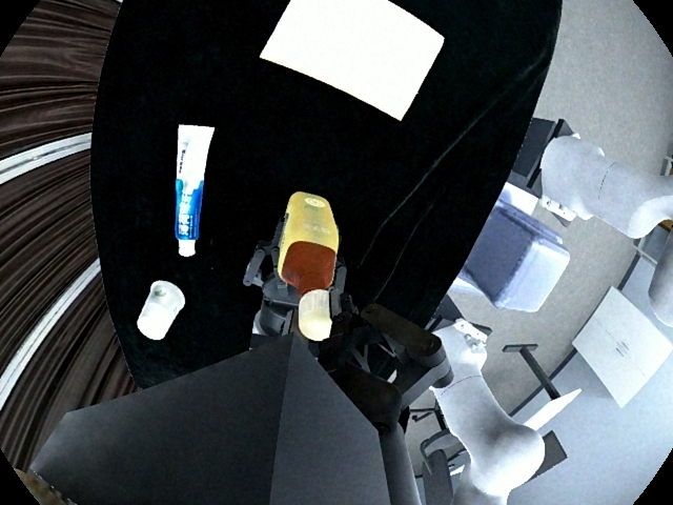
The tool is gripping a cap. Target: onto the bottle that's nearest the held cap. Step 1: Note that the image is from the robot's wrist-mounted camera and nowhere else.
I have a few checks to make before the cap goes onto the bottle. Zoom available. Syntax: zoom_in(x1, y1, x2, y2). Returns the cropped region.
zoom_in(260, 260, 370, 370)
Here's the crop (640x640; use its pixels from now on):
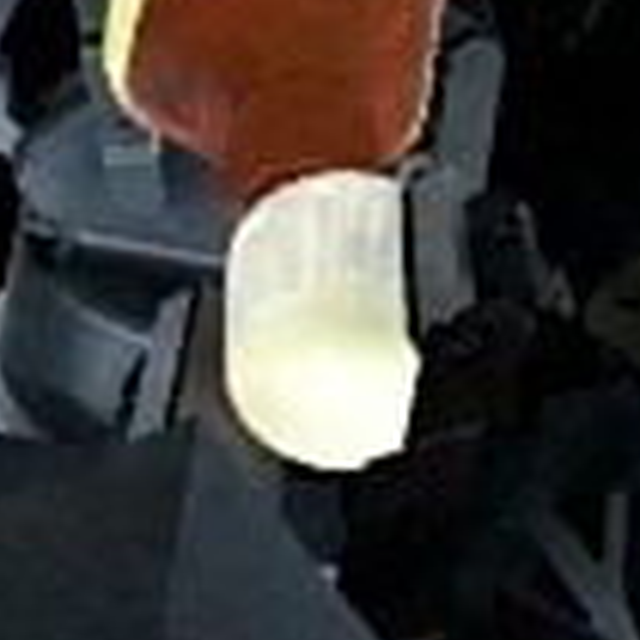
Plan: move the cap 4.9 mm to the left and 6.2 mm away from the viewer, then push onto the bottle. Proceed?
Not yet. Swing the cap's back end 3 degrees to the right and 6 degrees away from the viewer, pivoting on its leading end. Then make that move, and push it straight on.
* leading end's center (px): (346, 264)
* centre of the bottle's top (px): (307, 223)
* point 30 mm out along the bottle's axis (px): (321, 368)
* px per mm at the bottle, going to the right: 6.9
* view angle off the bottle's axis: 39 degrees
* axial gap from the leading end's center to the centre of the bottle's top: 17.0 mm
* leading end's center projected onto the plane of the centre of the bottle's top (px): (337, 187)
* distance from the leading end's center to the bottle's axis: 7.9 mm
